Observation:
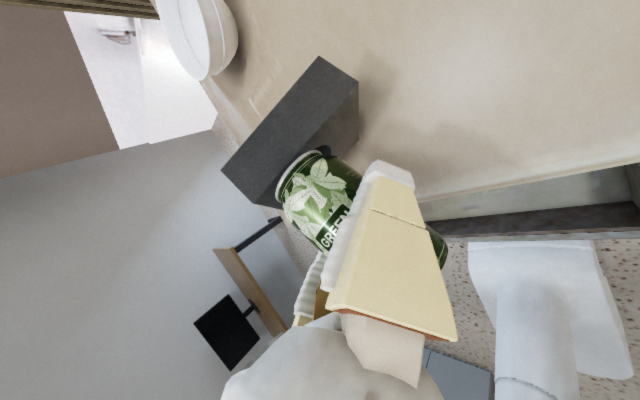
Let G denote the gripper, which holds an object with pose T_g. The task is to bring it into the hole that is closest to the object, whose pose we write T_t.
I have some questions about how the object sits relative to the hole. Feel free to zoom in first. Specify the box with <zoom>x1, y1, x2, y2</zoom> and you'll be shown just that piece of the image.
<zoom>160, 60, 360, 260</zoom>
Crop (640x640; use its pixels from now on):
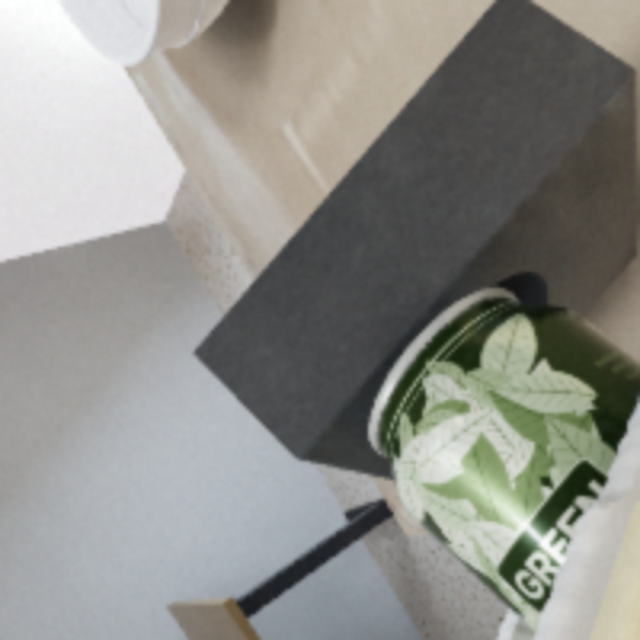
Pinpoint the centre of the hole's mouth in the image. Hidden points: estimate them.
(473, 366)
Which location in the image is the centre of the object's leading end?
(445, 373)
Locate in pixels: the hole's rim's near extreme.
(439, 332)
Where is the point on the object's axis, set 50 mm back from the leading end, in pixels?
(589, 496)
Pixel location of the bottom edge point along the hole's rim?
(402, 448)
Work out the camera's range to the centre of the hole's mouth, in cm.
20.0 cm
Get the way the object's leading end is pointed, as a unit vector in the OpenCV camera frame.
[-0.74, -0.64, 0.23]
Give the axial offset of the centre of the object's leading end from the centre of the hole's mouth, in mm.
7 mm
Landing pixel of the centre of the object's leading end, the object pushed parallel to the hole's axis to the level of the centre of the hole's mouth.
(427, 356)
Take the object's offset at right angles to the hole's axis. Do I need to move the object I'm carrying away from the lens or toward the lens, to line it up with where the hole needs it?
I need to move it away from the lens.
